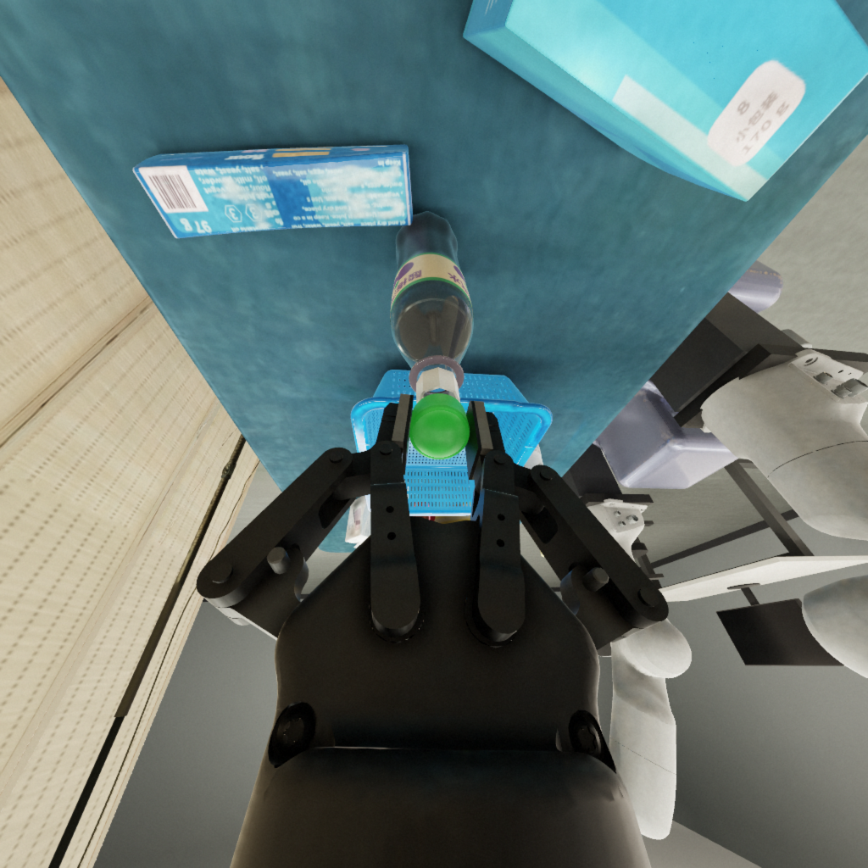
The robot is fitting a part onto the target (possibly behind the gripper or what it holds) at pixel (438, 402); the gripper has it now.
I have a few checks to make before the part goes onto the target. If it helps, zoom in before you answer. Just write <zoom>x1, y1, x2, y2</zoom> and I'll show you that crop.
<zoom>360, 350, 490, 480</zoom>
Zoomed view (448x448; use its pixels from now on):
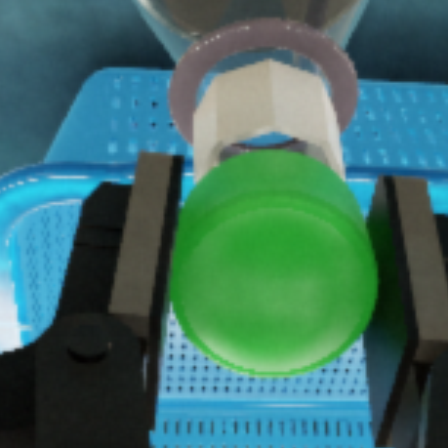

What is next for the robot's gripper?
Swing the part's rear end 26° to the far side, pivoting on its leading end. Move the part 1.7 mm to the near side. Then slide it straight on.
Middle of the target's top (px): (270, 181)
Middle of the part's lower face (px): (270, 240)
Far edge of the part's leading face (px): (277, 323)
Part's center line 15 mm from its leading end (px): (273, 281)
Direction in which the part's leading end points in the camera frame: [-0.01, -0.45, 0.90]
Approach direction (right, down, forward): [-0.05, -0.79, 0.61]
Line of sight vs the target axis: 46°
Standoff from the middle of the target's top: 11.5 mm
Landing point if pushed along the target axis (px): (266, 188)
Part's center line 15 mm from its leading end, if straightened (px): (276, 314)
